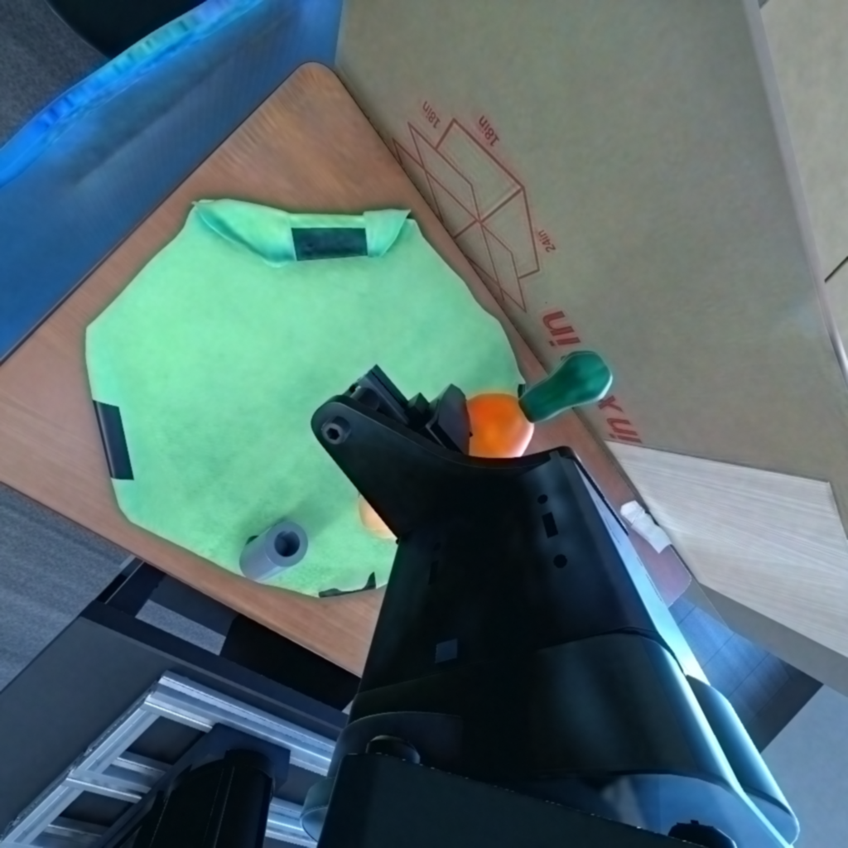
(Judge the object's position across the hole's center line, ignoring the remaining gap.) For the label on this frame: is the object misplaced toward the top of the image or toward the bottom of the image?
Bottom
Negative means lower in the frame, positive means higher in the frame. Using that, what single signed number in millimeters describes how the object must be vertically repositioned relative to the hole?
+1 mm
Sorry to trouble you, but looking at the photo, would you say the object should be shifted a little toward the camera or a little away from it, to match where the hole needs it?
away
